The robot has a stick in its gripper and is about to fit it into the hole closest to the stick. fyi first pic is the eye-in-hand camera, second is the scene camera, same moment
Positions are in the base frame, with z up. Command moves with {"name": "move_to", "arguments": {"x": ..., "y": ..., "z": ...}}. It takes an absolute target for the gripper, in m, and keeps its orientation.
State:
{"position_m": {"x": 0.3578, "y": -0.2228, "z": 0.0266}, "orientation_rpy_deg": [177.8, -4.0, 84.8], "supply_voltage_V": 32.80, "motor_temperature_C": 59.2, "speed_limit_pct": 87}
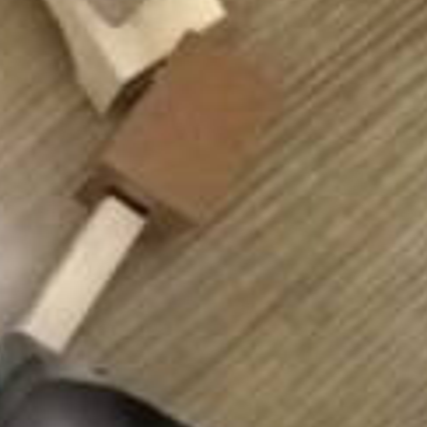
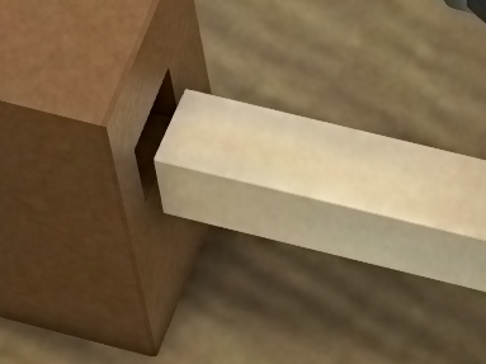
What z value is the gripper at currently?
0.0266 m
